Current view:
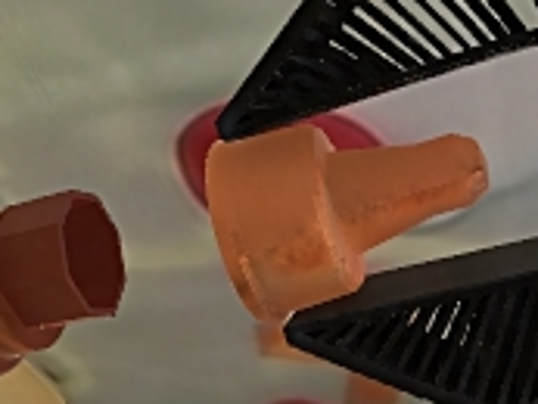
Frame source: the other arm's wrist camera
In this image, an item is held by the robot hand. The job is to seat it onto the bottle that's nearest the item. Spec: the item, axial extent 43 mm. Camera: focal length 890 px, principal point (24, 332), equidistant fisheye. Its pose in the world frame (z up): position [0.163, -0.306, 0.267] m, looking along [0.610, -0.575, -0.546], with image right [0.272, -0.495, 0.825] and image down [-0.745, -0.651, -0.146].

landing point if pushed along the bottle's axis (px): (97, 263)
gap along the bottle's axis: 28.9 mm
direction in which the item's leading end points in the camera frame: [-0.82, 0.22, 0.53]
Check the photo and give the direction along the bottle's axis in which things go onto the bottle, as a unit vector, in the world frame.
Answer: [0.00, 0.00, -1.00]
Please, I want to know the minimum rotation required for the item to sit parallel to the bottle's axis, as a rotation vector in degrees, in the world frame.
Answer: [3, -3, 0]
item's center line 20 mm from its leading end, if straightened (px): (357, 209)
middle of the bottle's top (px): (94, 253)
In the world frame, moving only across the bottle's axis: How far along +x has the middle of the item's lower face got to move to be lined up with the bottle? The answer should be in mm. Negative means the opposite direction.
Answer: 0.9
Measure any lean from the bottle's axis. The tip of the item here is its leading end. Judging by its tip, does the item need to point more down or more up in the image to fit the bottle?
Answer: up
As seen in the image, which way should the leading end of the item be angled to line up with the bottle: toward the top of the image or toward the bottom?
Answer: top
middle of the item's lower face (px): (244, 232)
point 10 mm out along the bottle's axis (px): (142, 243)
